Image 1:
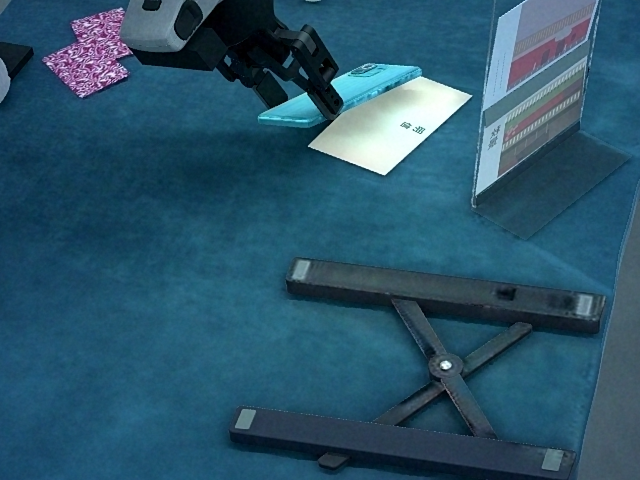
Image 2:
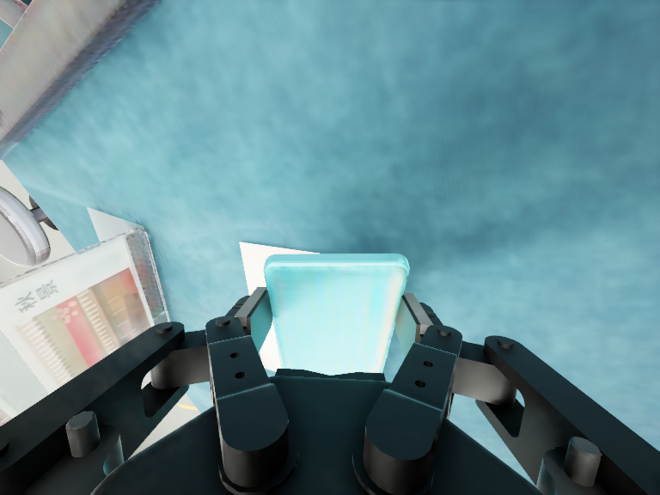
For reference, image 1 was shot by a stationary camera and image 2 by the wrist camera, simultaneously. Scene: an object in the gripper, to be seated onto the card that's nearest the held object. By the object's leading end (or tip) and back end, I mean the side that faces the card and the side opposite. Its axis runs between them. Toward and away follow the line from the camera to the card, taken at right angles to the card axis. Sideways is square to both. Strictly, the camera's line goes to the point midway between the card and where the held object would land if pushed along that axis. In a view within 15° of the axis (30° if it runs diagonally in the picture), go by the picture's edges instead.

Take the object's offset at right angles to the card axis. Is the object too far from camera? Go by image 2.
No

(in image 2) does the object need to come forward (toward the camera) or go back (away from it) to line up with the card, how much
back, 36 mm

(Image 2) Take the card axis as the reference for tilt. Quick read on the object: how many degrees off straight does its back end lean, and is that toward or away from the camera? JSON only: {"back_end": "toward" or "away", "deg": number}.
{"back_end": "away", "deg": 5.7}

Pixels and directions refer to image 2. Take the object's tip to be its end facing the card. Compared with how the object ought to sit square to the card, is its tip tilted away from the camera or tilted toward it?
Toward it

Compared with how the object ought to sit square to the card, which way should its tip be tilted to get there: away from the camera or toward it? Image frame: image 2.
Away from the camera

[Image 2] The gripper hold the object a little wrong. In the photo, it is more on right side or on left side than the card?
Right side

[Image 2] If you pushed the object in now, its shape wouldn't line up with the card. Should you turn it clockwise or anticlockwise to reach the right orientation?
Turn it anticlockwise.

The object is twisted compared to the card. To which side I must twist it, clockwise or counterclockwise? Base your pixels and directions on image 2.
Counterclockwise

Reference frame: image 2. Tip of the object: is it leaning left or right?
Left.
